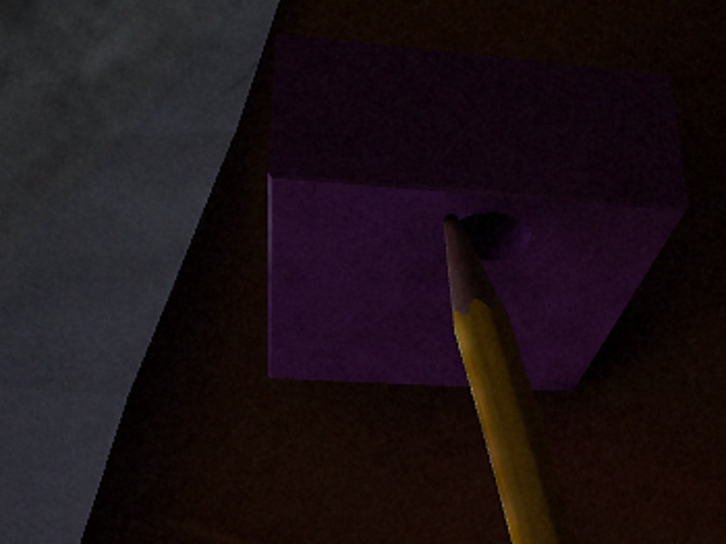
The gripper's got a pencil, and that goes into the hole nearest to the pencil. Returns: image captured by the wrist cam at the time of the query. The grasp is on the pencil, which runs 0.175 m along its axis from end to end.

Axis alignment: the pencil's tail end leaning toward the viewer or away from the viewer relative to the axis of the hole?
Toward
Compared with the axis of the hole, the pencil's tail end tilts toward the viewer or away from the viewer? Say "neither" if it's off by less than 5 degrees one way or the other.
neither
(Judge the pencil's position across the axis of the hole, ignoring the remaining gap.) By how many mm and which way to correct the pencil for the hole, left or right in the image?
5.2 mm right
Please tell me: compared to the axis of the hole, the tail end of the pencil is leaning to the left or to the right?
Right
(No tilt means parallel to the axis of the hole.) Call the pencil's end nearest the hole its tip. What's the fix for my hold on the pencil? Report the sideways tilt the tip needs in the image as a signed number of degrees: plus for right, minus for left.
12°
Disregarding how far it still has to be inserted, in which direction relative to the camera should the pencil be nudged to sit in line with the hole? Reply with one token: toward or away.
away
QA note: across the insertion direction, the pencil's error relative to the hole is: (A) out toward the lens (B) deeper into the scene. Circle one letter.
A
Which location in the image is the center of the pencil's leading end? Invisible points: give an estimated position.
(449, 215)
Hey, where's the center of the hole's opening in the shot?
(488, 237)
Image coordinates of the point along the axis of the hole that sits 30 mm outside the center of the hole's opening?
(497, 434)
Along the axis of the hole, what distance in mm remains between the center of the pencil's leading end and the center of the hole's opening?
1.8 mm
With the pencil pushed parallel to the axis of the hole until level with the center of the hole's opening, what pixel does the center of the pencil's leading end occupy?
(449, 204)
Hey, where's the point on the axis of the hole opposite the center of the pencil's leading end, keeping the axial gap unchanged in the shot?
(489, 248)
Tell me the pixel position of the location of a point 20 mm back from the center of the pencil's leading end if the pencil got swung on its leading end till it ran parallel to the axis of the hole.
(453, 349)
